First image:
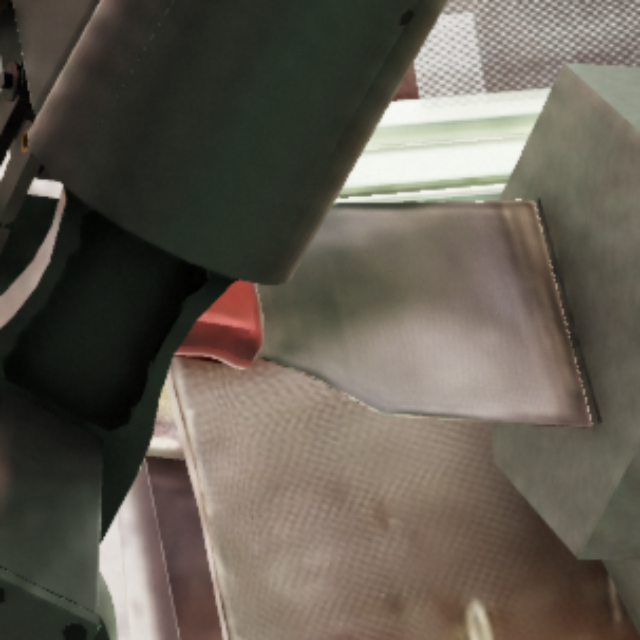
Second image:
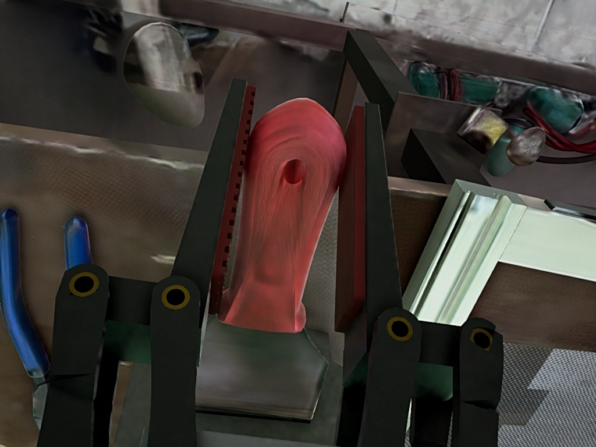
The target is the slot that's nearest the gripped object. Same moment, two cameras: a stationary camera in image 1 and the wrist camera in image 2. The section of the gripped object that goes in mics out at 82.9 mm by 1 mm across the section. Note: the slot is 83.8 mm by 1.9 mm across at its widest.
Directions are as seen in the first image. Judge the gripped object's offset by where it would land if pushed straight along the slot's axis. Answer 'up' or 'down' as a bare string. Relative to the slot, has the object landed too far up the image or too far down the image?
down

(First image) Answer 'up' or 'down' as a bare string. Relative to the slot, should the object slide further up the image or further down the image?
up

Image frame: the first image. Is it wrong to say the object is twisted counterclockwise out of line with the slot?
Yes

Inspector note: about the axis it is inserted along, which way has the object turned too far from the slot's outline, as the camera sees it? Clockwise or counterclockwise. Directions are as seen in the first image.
clockwise

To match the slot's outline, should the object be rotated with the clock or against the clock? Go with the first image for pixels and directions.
against

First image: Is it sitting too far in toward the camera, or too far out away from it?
Too far out away from it

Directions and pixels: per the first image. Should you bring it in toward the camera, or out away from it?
In toward the camera

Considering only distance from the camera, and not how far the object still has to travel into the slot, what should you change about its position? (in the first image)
Move it closer to the camera
